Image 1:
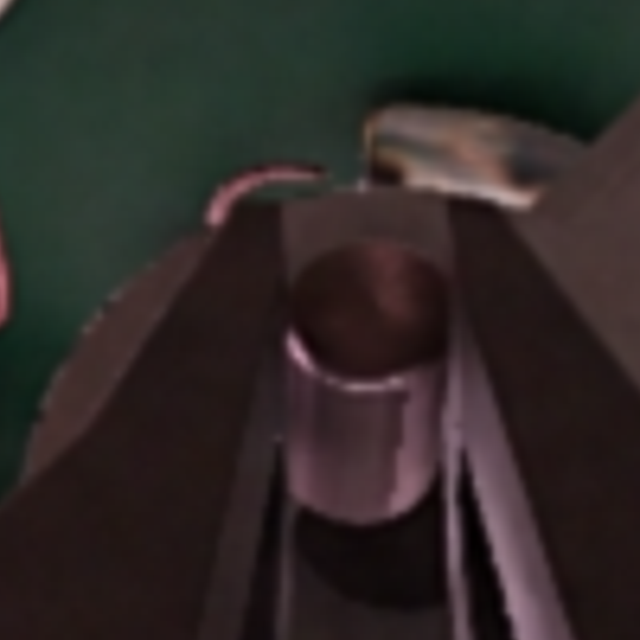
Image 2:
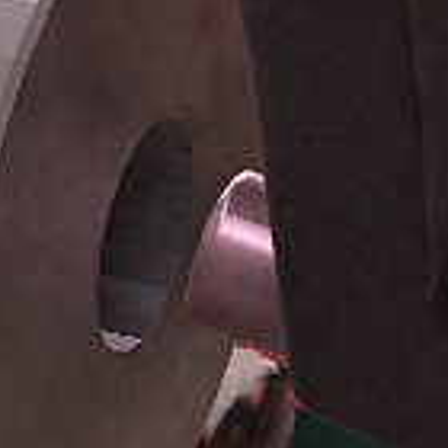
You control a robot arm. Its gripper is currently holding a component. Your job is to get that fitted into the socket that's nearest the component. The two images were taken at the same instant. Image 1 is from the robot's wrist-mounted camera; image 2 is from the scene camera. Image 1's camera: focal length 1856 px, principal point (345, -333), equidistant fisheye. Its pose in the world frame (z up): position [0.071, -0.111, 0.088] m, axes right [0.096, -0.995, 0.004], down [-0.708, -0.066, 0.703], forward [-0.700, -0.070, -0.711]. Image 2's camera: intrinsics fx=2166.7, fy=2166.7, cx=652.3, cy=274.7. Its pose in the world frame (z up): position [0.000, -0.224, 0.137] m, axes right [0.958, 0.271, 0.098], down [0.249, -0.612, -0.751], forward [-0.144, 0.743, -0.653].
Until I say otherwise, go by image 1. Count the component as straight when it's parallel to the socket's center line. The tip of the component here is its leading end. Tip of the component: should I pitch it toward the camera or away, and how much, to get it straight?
Away, 9°

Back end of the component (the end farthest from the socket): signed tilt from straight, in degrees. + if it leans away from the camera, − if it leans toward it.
9°

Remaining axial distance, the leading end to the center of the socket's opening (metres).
0.0033 m

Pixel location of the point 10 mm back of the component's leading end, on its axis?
(366, 380)

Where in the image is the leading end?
(357, 457)

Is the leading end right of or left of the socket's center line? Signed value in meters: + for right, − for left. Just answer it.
-0.0036

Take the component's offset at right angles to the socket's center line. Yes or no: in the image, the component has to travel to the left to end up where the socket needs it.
No

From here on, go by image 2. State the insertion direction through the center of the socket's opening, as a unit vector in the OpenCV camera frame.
[-0.97, -0.22, 0.11]

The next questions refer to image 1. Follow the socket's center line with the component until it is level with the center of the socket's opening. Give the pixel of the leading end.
(355, 473)

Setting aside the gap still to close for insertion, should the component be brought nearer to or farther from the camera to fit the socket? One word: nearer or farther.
nearer

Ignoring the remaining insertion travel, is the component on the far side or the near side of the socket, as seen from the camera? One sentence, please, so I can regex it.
It is on the far side.

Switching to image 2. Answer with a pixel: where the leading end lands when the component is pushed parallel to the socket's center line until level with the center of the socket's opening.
(168, 233)

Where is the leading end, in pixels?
(215, 244)

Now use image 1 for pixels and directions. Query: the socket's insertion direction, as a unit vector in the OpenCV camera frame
[-0.05, 0.71, 0.70]

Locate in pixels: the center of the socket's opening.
(401, 506)

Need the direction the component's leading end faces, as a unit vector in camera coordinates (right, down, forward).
[-0.05, 0.81, 0.58]

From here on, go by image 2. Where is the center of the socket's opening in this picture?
(147, 234)

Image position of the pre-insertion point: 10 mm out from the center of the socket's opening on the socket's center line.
(294, 268)

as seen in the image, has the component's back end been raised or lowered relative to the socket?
it's been lowered.

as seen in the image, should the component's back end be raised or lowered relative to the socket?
it should be raised.
